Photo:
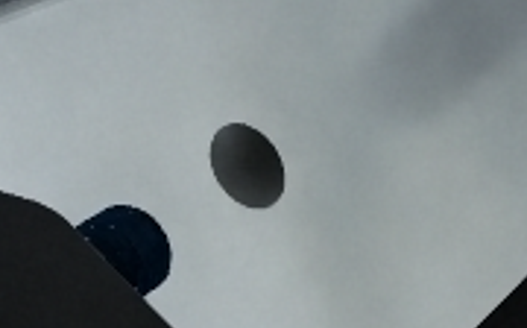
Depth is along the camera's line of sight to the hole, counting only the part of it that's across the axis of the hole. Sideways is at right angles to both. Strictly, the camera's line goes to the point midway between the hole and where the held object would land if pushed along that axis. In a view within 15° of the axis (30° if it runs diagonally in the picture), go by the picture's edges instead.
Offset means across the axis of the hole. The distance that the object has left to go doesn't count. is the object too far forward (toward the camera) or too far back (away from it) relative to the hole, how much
too far forward, 10 mm

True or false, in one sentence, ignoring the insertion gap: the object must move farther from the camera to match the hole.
True, it must move farther from the camera.

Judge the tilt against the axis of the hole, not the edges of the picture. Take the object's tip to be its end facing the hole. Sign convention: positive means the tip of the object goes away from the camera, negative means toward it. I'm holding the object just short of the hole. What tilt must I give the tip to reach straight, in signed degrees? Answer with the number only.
-14
